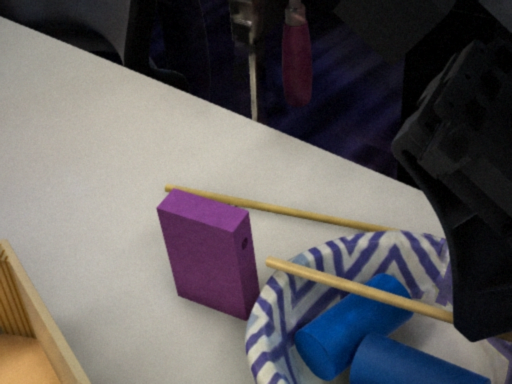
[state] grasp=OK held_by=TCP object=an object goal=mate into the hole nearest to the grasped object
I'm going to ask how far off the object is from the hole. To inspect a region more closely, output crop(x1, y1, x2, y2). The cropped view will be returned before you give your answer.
crop(220, 190, 330, 300)
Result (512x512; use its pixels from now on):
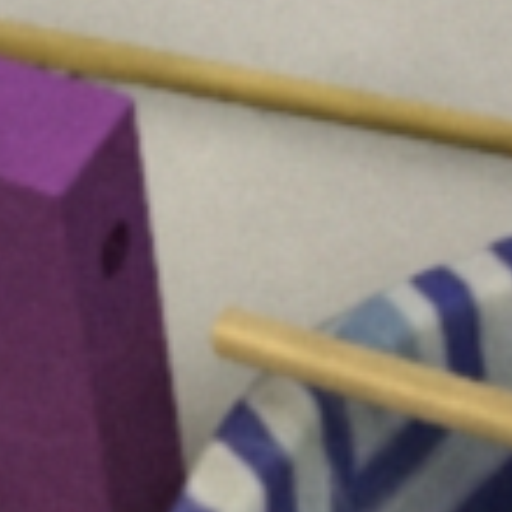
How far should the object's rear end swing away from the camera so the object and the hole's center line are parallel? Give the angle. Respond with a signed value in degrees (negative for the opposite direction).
-0.7
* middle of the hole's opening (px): [115, 249]
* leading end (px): [220, 329]
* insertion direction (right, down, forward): [-0.88, -0.25, 0.41]
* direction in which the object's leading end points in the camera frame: [-0.89, -0.24, 0.40]
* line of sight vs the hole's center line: 66.2°
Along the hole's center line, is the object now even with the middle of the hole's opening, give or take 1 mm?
no
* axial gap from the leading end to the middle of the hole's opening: 15.5 mm
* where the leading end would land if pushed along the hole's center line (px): [98, 289]
